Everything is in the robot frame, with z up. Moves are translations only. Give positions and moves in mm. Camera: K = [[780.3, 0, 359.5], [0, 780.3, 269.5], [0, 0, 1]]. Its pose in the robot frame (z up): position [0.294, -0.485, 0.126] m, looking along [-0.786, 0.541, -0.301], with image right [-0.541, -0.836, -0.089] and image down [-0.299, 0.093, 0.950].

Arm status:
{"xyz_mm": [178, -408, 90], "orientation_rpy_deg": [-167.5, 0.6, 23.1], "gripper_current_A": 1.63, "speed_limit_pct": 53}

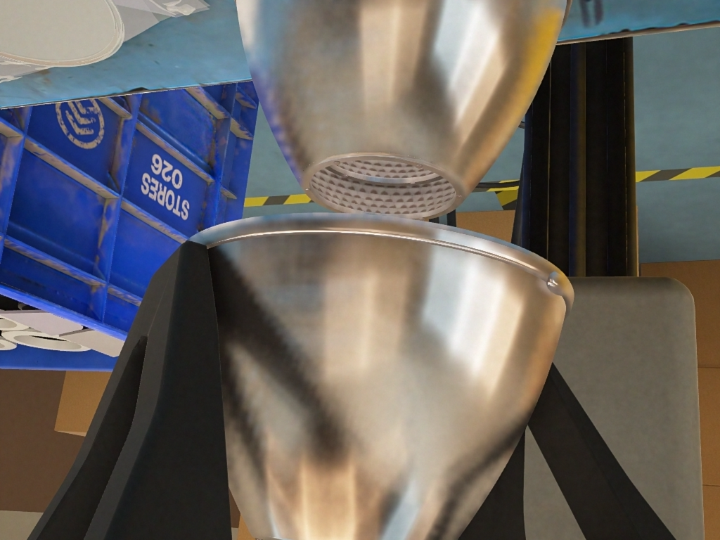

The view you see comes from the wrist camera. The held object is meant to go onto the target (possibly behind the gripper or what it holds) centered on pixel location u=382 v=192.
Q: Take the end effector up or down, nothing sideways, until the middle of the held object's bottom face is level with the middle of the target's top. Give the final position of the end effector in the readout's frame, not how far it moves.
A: [178, -408, 70]
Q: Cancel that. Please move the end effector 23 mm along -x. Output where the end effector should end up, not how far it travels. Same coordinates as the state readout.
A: [155, -408, 90]
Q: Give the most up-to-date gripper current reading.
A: 1.63 A
